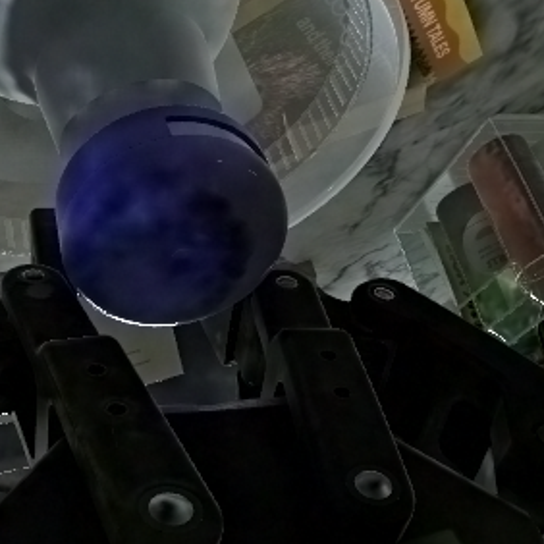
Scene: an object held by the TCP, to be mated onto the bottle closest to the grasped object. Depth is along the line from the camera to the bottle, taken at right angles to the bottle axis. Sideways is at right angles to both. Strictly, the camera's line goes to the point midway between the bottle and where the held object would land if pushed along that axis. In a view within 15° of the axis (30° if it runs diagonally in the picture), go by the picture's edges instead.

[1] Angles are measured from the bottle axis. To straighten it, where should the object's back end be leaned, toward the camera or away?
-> It should be leaned away from the camera.

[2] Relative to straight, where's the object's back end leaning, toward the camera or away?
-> It's leaning toward the camera.

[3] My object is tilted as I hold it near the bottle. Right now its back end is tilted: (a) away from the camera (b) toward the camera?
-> b

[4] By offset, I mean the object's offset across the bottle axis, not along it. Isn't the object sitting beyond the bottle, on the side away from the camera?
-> Yes

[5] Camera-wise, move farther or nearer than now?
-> Nearer

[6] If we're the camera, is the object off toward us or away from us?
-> away from us
